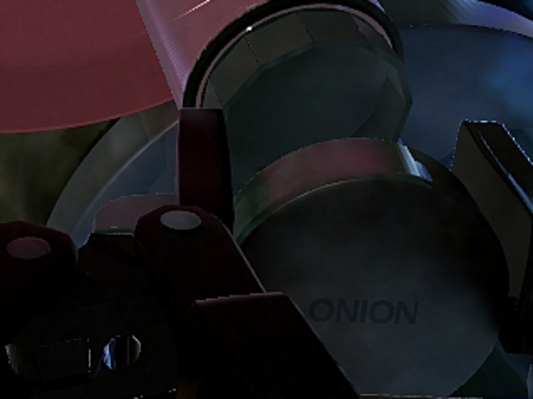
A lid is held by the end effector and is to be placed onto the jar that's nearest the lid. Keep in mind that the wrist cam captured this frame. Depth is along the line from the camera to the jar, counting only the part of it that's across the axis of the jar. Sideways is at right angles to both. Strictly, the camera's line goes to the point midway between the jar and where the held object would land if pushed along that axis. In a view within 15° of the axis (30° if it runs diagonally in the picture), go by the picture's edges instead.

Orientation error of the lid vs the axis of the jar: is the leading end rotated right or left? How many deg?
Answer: right, 4°
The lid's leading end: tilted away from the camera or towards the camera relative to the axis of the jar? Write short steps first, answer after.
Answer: If it were straight, the lid would be seen about 53° from end-on
It's seen about 32° from end-on
Its rear end leans 53 - 32 = 21° towards the camera, so its leading end points away from the camera
Answer: away
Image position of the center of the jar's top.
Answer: [314, 125]
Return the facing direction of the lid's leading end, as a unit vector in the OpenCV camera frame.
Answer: [-0.04, -0.41, 0.91]
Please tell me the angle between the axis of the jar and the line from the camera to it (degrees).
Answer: 45°
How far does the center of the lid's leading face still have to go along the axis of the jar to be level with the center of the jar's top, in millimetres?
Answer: 31.0 mm
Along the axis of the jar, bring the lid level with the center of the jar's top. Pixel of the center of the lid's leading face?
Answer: [283, 139]
